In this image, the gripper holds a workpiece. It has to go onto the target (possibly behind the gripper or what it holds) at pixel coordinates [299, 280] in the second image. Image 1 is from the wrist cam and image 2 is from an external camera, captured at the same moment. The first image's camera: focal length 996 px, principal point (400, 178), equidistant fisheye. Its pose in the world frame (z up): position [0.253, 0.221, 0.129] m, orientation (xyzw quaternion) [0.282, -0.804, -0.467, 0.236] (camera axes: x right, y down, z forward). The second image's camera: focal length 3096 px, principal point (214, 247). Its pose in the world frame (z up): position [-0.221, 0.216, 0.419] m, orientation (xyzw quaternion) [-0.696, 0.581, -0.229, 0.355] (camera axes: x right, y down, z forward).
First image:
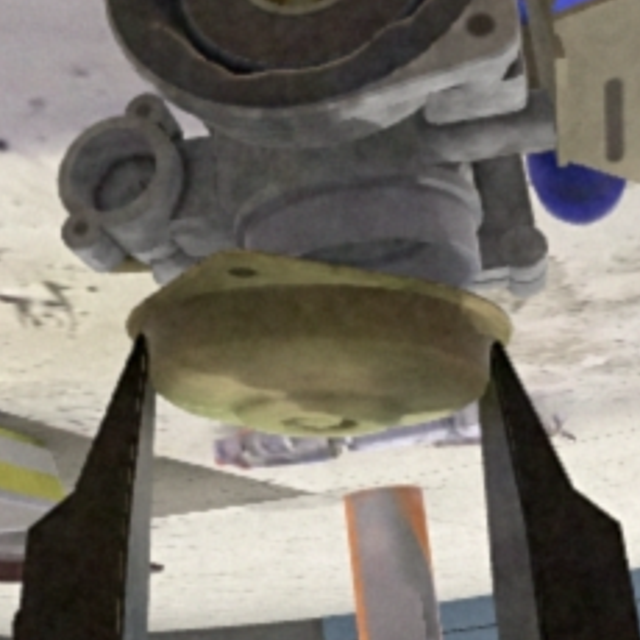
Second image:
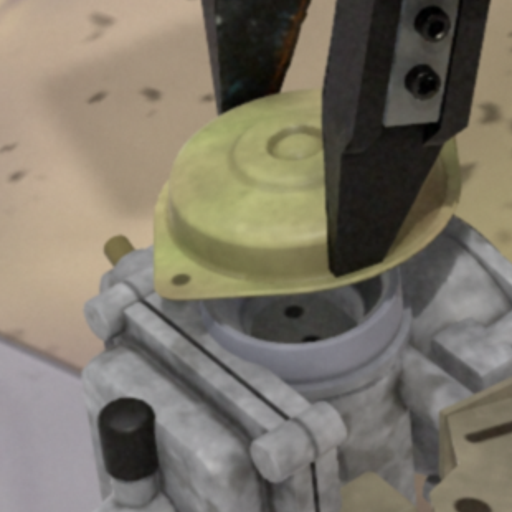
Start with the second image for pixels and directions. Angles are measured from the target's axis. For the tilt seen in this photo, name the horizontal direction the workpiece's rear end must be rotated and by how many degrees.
Right, 3.6°
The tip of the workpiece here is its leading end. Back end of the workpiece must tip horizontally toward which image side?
Right
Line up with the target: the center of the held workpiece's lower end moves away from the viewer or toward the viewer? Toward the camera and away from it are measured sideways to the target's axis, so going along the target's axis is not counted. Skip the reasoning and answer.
toward
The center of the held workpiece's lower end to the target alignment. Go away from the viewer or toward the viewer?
toward
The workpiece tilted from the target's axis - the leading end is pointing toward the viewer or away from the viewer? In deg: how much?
toward, 4.4°
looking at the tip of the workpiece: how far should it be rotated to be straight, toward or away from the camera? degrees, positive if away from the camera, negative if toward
+4.4°
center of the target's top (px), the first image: (365, 284)
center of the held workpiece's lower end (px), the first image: (319, 336)
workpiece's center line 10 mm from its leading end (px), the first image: (319, 408)
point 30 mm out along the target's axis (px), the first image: (388, 487)
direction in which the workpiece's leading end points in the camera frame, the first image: [-0.02, -0.90, 0.44]
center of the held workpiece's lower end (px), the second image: (307, 200)
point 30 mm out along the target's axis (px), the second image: (285, 141)
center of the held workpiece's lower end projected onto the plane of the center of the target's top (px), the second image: (311, 243)
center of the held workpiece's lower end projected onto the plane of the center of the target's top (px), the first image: (313, 272)
